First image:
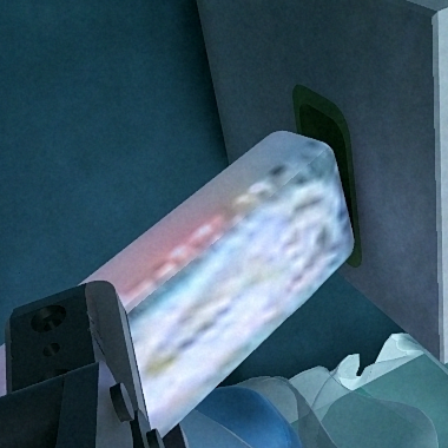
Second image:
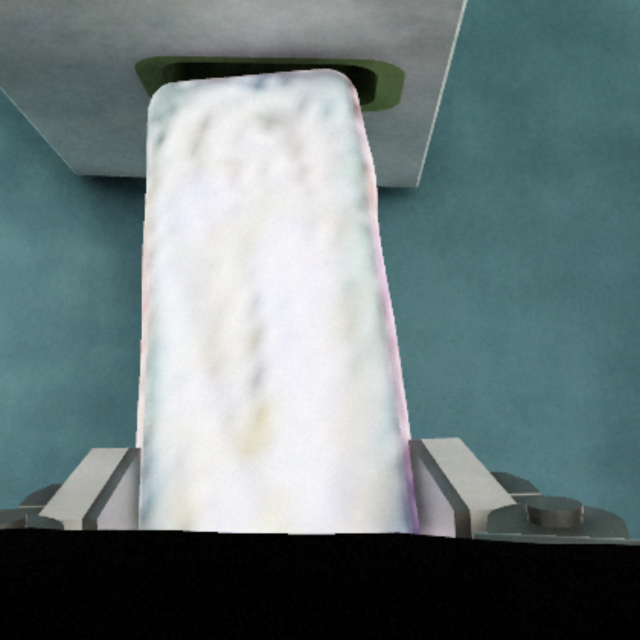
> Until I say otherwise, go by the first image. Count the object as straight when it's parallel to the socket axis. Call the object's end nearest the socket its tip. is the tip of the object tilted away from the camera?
yes

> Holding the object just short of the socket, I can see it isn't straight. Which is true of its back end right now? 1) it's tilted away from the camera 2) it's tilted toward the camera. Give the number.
2

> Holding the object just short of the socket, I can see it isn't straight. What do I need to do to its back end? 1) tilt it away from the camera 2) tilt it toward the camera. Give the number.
1

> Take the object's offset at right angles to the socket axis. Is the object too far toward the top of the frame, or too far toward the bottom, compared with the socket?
Too far toward the bottom

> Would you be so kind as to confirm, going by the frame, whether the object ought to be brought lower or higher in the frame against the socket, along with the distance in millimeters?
Higher, 1.4 mm

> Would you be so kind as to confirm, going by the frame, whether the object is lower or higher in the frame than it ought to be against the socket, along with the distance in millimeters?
Lower, 1.4 mm

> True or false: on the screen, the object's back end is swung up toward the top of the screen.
False

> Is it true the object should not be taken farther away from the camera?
No

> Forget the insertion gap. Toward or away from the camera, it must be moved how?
Away from the camera
